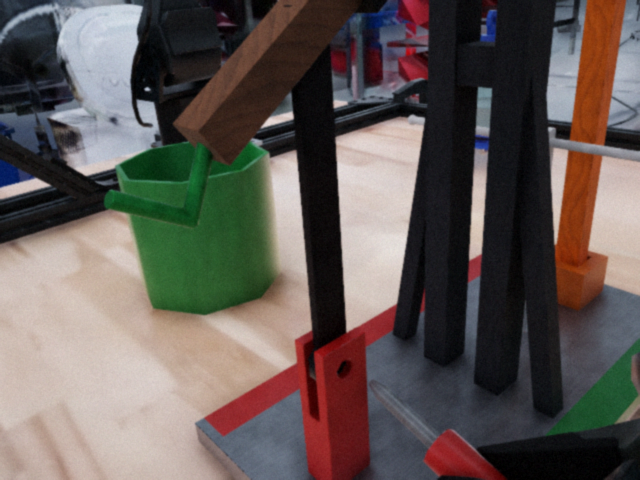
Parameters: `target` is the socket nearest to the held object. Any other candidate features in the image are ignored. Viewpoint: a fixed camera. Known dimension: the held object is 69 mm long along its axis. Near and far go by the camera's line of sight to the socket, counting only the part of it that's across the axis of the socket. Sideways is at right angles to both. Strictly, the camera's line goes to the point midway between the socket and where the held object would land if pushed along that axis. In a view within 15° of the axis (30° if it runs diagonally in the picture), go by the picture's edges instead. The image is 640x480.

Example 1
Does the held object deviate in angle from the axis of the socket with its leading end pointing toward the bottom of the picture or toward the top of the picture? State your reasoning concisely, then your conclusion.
Leading end at (370, 381)
30 mm back along its center line: (431, 438)
If it were straight, that would be at (434, 422)
The difference has a component of 16.1 px toward the bottom of the picture
At about 2.98 px/mm, that's 16.1 / 2.98 = 5.4 mm
Its rear end leans asin(5.4 / 30) = 10° that way, so its leading end points toward the top of the picture
Final answer: Up

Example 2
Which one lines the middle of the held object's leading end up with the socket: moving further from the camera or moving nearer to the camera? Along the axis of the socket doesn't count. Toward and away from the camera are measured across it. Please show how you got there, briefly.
Leading end at (370, 381), socket at (346, 370)
Gap along the axis ≈ 8.2 mm
Pushed straight in, it lands at (355, 372)
Its miss has a component of 8.6 px further from the camera
Scale that way ≈ 1.54 px/mm
Offset = 8.6 / 1.54 = 5.6 mm
Final answer: Nearer

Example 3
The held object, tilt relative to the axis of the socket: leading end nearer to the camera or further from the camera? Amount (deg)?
11° nearer

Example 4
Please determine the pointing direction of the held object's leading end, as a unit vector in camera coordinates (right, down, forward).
[-0.65, -0.51, 0.57]
